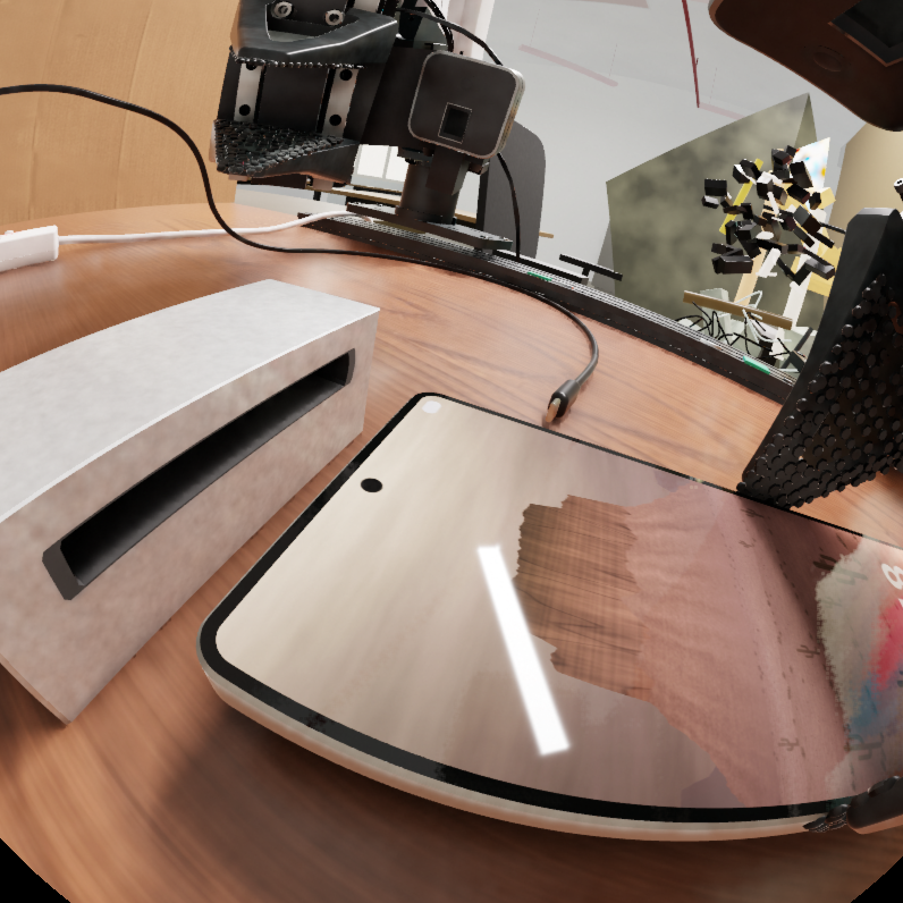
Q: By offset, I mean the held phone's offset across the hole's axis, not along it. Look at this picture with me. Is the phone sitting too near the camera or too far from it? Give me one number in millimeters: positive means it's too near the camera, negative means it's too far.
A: -2 mm
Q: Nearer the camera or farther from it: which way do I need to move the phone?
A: Nearer the camera.
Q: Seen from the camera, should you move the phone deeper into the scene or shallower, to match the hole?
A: Shallower
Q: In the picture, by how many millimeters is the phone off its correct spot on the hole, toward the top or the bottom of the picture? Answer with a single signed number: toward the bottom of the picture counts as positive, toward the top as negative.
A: +1 mm
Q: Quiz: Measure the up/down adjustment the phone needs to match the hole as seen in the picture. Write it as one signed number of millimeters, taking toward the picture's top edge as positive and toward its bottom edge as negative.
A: +1 mm
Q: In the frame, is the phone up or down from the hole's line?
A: It's down from the line in the frame.
